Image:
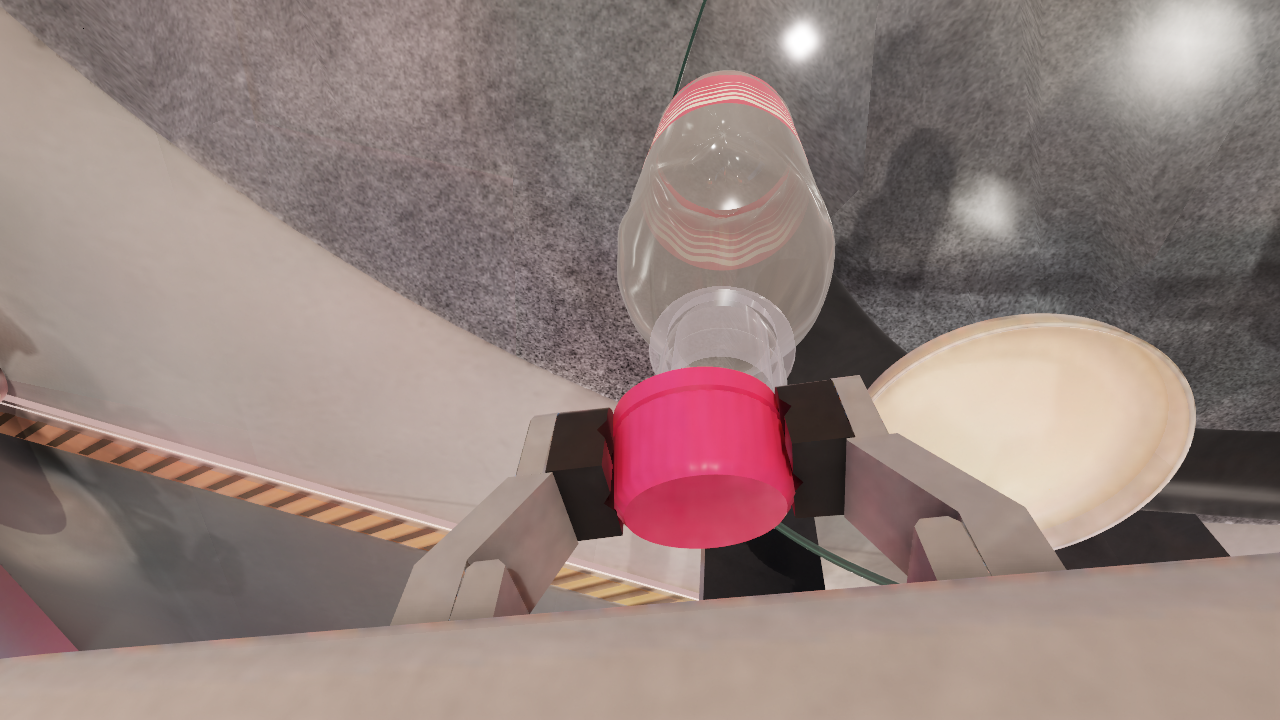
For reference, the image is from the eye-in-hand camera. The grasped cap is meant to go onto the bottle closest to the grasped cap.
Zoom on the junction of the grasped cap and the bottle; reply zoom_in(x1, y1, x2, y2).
zoom_in(570, 270, 850, 550)
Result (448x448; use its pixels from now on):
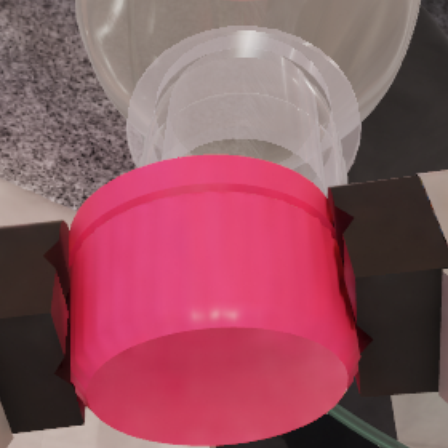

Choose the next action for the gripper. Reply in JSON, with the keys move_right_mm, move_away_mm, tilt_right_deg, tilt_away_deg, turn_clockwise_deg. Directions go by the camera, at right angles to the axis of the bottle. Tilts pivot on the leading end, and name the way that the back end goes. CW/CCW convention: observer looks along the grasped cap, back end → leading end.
{"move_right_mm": 4.6, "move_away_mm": 3.0, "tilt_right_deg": -7, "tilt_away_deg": -15, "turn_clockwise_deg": 0}
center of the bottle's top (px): (240, 208)
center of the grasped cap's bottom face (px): (201, 239)
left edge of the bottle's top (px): (140, 203)
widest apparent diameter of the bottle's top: 203 px
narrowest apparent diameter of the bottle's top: 158 px
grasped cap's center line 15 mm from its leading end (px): (212, 355)
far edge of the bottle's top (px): (236, 283)
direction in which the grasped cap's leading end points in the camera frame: [-0.02, -0.76, 0.65]
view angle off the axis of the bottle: 38 deg
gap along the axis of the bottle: 10 mm
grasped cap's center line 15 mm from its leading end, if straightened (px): (194, 332)
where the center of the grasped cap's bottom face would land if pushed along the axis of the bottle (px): (204, 188)
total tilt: 17 deg
